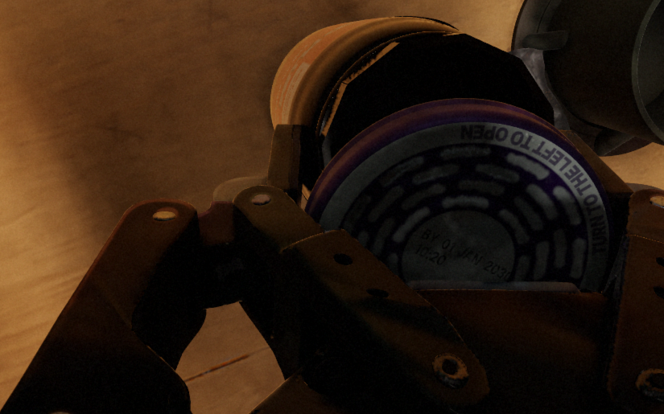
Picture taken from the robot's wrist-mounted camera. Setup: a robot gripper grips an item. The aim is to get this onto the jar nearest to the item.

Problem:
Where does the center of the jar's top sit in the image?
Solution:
[443, 157]

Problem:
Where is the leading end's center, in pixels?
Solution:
[449, 243]

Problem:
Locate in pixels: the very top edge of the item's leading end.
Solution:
[463, 97]

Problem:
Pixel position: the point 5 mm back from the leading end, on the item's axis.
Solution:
[455, 254]

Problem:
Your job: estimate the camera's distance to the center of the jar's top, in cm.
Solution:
14.3 cm

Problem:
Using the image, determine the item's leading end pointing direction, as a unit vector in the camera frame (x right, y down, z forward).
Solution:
[-0.02, -0.35, 0.94]

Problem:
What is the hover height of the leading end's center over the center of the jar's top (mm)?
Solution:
16.2

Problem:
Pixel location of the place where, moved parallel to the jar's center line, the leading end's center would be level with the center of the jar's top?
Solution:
[426, 220]

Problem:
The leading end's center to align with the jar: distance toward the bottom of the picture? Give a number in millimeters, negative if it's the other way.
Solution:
-16.0

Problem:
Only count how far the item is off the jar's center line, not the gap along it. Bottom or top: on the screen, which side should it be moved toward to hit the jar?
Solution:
top

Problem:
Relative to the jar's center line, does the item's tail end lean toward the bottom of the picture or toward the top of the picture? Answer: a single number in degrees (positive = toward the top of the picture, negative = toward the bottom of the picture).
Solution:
-8

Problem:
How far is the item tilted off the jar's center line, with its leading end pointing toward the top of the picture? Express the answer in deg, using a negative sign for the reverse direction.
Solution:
8

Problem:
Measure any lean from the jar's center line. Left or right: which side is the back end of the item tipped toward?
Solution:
Left

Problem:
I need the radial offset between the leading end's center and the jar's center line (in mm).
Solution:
16.4
